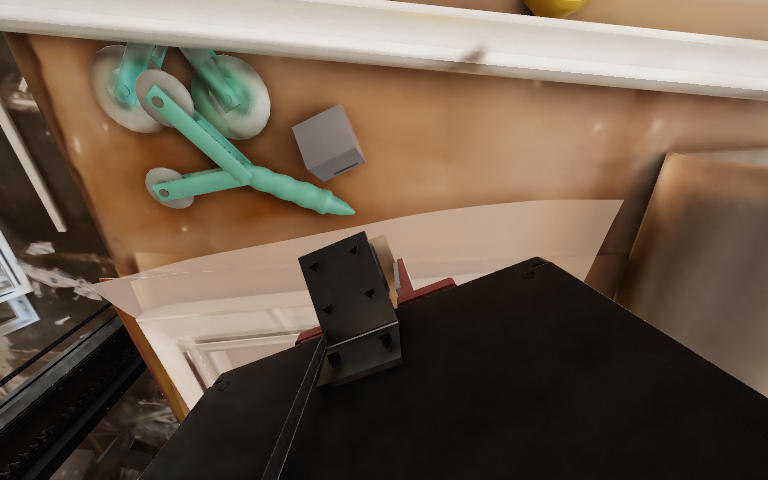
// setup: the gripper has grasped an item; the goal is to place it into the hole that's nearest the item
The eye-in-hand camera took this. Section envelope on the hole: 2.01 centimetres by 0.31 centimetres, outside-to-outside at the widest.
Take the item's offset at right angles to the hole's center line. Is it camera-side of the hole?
No.
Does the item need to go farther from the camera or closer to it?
Closer to the camera, by 3.4 mm.
